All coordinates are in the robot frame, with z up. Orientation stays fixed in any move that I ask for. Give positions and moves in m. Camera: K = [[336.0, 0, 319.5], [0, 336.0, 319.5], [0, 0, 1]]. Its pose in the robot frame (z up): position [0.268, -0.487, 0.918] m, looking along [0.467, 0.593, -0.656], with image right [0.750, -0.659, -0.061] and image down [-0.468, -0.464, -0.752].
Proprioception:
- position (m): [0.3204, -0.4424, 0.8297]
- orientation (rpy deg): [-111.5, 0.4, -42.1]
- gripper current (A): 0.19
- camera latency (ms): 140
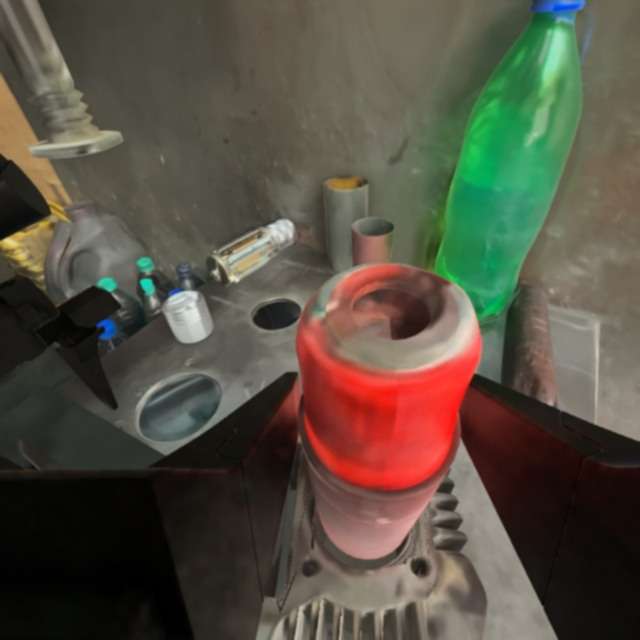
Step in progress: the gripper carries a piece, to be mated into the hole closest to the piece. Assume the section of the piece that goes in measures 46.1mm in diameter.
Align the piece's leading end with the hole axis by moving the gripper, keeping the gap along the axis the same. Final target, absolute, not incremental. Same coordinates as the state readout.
[0.3182, -0.4430, 0.8297]
